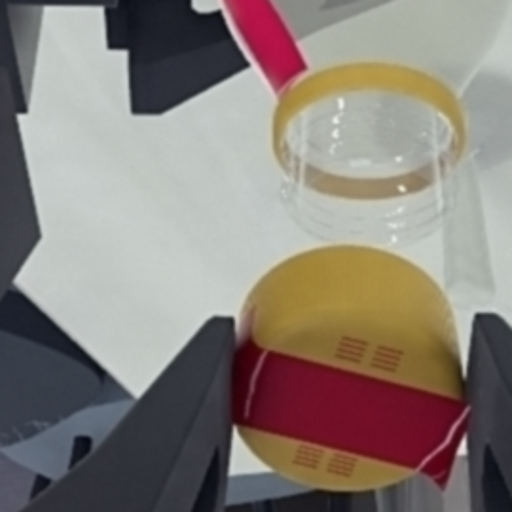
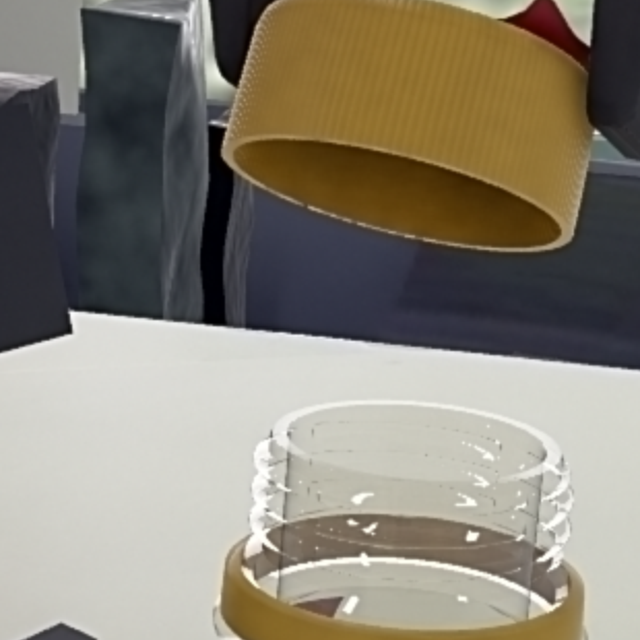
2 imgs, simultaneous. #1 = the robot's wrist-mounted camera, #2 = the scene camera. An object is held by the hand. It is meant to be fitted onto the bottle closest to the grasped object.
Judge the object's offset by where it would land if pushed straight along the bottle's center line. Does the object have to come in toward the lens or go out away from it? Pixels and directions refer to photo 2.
in

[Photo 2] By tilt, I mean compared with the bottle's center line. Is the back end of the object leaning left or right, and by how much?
Right, 9.2°

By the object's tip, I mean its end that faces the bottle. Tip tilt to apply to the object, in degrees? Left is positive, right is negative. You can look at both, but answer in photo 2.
-9.2°

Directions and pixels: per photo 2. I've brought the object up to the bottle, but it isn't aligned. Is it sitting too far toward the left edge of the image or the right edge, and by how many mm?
The left edge, 3 mm

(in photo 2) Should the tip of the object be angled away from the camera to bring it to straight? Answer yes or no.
yes

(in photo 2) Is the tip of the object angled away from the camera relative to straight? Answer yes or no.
no

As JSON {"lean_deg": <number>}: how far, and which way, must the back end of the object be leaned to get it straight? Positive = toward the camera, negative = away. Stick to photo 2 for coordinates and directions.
{"lean_deg": 23.2}
